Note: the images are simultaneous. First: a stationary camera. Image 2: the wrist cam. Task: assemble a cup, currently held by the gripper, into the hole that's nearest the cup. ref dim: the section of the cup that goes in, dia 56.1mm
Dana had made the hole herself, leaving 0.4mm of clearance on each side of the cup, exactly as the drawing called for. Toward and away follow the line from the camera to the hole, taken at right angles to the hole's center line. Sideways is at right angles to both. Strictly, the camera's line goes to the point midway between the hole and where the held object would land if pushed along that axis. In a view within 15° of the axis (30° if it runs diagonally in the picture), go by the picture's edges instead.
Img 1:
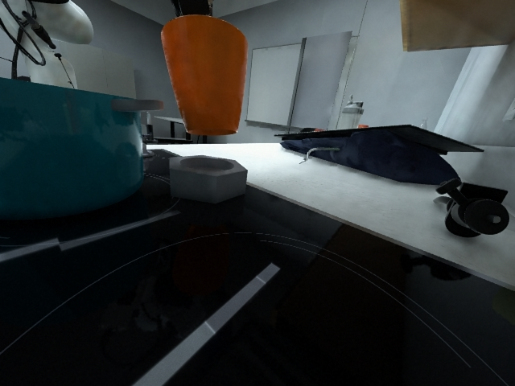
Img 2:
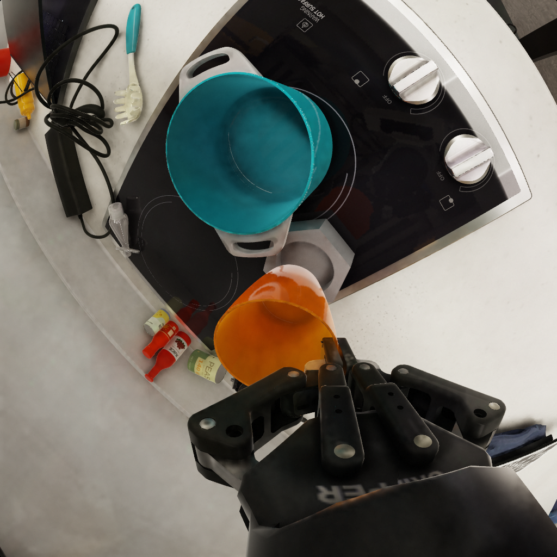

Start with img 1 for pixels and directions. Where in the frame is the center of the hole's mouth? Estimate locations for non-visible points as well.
[208, 163]
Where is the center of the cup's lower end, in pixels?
[212, 132]
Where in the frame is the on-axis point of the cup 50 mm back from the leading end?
[209, 79]
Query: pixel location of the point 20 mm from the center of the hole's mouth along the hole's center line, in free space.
[208, 144]
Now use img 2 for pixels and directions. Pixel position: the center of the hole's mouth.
[303, 269]
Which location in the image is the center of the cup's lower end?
[290, 291]
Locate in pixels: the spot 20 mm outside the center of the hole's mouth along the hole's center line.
[297, 280]
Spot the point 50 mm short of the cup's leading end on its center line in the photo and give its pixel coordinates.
[281, 326]
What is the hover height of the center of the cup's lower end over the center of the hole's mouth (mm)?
32.6 mm
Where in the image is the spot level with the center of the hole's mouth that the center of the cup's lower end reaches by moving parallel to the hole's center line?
[302, 272]
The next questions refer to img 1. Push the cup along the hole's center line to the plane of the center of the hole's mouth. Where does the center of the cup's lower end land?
[211, 163]
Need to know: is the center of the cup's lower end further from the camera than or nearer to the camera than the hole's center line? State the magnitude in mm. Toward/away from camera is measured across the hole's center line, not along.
nearer, 1.4 mm
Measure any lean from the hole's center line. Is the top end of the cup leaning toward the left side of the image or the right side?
Left side
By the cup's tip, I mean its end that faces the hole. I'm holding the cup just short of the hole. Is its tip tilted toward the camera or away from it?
Toward the camera.
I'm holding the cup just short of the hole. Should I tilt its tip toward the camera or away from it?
Away from the camera.
